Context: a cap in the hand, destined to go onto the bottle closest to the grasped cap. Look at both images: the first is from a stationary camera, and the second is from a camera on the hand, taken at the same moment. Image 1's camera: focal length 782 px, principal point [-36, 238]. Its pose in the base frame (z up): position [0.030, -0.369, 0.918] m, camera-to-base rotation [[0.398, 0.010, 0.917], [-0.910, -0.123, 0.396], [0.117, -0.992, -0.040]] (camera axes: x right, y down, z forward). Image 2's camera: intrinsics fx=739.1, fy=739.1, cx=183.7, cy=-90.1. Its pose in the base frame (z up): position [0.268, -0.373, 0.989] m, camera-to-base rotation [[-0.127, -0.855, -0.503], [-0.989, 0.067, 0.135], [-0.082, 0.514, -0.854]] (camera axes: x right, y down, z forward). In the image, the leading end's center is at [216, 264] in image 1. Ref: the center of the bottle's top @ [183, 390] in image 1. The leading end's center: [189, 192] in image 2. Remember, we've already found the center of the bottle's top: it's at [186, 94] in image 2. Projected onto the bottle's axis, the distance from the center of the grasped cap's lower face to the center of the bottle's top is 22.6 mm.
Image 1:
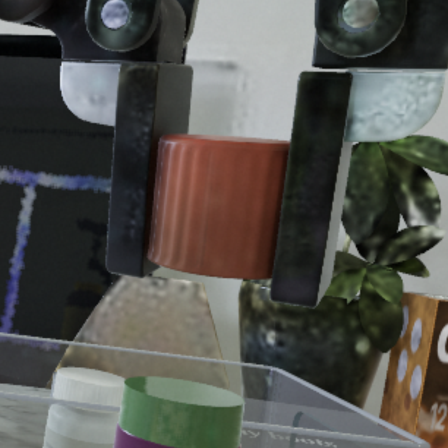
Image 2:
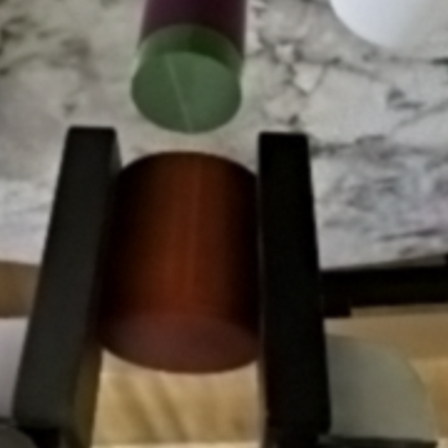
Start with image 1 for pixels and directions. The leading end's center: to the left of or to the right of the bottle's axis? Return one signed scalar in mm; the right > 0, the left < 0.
3
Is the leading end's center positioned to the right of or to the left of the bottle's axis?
Right
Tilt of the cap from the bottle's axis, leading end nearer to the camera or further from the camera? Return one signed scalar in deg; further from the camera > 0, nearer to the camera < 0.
9.1
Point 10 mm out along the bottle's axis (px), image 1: [190, 333]
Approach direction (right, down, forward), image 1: [-0.12, 0.99, 0.04]
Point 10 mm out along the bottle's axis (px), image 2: [181, 137]
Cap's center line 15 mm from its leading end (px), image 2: [183, 292]
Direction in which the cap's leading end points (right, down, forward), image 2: [0.06, -0.64, 0.76]
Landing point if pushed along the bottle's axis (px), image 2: [198, 87]
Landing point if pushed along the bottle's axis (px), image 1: [199, 391]
